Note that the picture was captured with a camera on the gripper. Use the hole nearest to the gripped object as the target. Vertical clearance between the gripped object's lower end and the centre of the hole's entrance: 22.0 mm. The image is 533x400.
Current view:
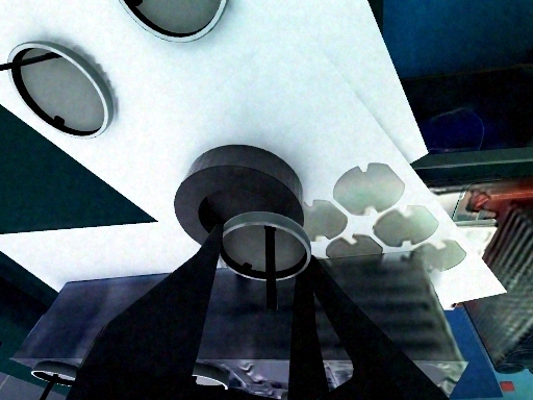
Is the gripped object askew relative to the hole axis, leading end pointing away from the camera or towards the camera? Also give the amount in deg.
0 degrees

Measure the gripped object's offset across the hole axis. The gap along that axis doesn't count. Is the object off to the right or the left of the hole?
It's off to the right.

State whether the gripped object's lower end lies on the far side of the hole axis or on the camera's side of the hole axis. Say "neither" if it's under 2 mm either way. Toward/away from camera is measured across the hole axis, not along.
camera's side

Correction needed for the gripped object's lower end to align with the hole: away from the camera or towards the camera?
away
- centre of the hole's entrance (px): (238, 220)
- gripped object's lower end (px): (264, 241)
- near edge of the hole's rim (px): (242, 189)
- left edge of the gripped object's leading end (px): (221, 233)
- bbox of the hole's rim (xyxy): [198, 188, 278, 246]
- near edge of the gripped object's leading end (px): (272, 210)
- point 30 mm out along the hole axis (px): (228, 260)
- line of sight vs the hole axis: 47 degrees
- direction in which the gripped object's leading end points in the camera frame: [0.10, -0.66, 0.74]
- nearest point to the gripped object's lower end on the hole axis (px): (231, 248)
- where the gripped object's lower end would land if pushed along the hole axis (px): (268, 212)
